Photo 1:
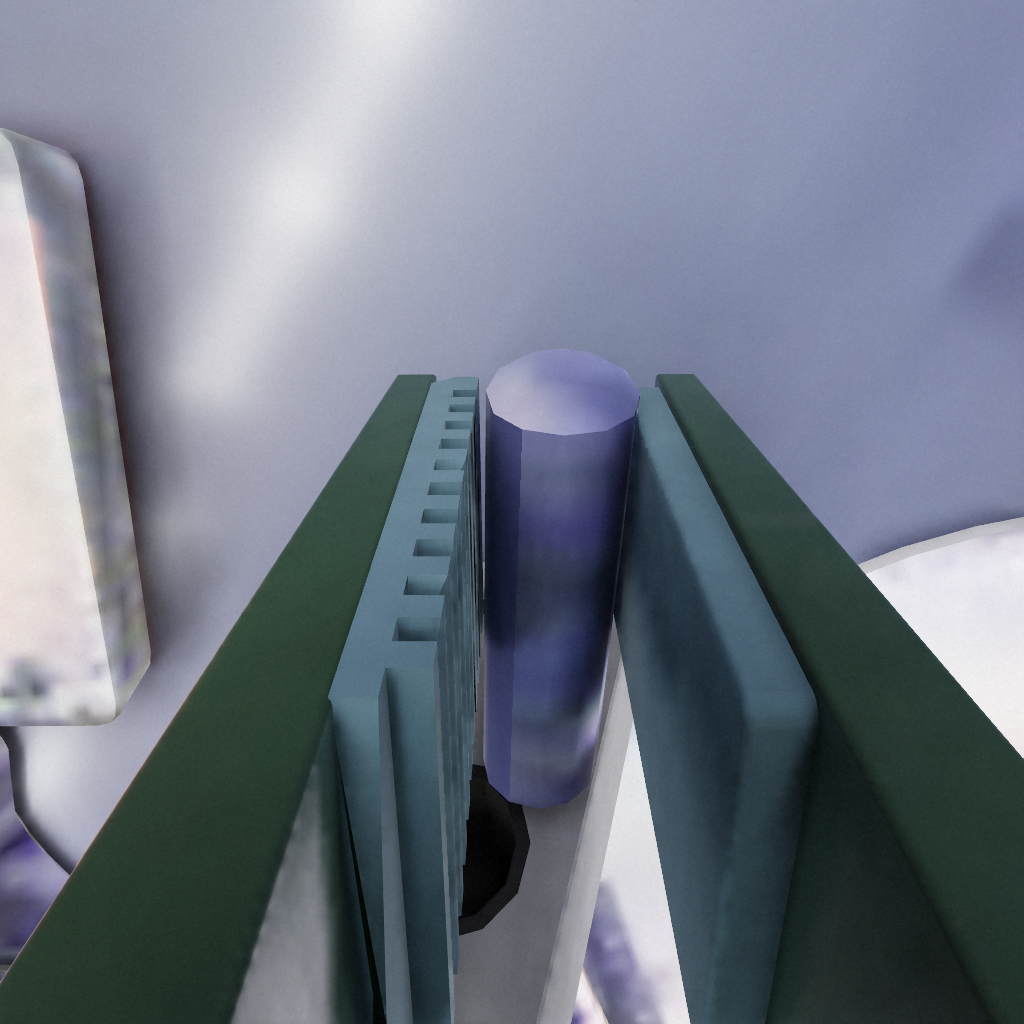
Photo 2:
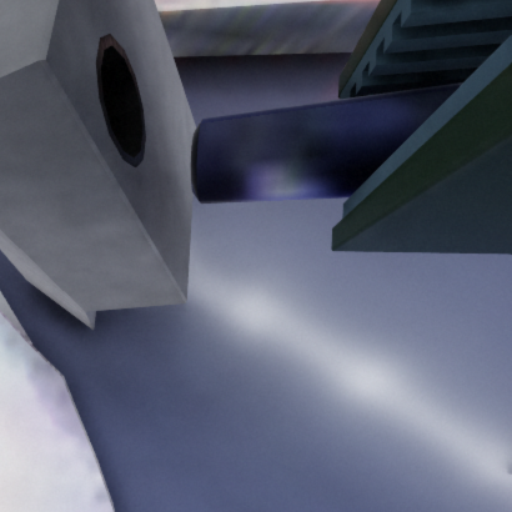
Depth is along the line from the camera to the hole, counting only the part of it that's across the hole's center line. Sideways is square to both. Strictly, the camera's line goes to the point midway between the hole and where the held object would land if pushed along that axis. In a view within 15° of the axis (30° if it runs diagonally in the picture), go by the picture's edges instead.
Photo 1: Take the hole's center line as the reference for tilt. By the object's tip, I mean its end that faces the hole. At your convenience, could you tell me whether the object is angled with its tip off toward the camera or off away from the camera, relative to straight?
Toward
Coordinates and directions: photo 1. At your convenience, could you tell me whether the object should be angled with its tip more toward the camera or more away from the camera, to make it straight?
Away
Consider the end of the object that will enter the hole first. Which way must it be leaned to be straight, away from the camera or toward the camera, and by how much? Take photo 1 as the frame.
Away from the camera, 6.5°
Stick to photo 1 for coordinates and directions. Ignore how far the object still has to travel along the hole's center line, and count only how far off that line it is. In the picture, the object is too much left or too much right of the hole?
Too much right
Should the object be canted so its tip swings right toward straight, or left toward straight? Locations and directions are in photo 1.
Right
